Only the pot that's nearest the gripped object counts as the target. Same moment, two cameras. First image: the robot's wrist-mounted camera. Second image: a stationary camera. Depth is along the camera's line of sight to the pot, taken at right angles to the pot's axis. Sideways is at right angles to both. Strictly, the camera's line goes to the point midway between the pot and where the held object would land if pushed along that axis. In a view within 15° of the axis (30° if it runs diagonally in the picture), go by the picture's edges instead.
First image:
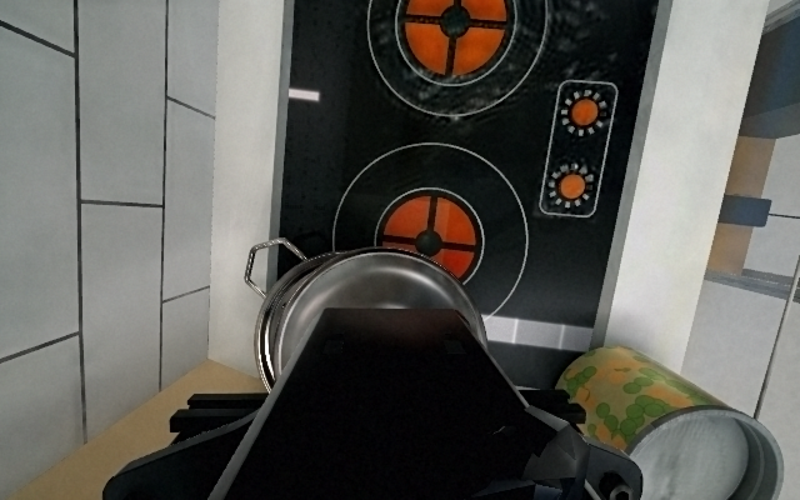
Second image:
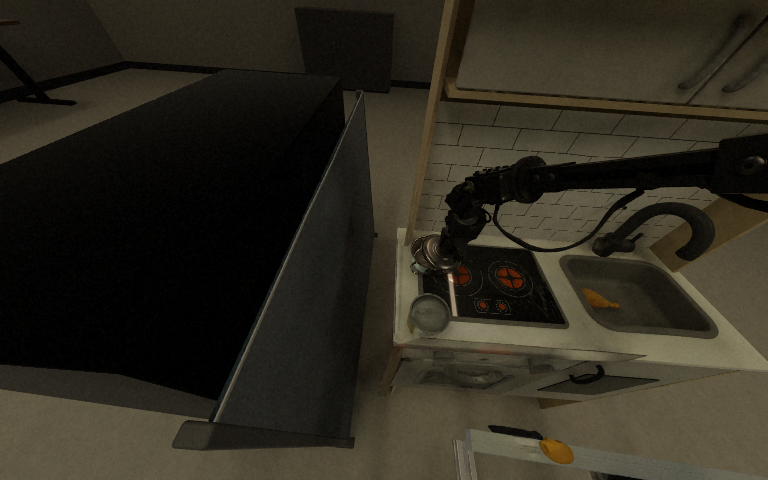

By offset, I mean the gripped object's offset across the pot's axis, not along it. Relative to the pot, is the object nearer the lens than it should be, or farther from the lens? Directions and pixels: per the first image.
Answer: Nearer
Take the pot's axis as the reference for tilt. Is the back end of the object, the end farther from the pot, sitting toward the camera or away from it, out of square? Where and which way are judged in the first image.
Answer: Toward the camera
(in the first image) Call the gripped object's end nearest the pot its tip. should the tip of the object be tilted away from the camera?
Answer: no
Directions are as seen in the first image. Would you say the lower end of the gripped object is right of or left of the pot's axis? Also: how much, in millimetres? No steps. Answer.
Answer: right, 13 mm
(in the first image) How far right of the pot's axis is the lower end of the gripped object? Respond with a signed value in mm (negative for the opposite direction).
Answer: 13
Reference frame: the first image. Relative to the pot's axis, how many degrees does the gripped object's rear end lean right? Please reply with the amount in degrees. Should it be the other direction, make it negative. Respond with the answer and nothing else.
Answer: 3
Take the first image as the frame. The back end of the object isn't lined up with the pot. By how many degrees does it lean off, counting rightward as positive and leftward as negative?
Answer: +3°
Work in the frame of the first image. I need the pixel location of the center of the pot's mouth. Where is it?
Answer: (352, 352)
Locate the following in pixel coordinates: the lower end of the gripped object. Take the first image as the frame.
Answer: (382, 352)
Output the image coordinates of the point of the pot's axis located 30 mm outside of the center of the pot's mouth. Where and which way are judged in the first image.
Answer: (335, 386)
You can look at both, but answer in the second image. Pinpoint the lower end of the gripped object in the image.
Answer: (441, 252)
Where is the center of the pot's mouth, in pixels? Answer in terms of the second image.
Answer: (433, 251)
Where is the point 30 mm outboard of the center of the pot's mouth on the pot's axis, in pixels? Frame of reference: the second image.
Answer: (436, 242)
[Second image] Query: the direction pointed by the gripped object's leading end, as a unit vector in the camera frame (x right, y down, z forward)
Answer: [-0.25, 0.55, 0.79]
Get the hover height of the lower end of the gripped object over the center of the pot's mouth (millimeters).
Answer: 17 mm
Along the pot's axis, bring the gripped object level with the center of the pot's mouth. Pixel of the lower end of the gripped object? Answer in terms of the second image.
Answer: (439, 257)
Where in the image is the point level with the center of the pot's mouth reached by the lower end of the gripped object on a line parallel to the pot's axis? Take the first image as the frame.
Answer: (387, 336)
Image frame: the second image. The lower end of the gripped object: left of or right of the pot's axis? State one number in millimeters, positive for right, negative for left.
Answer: 15
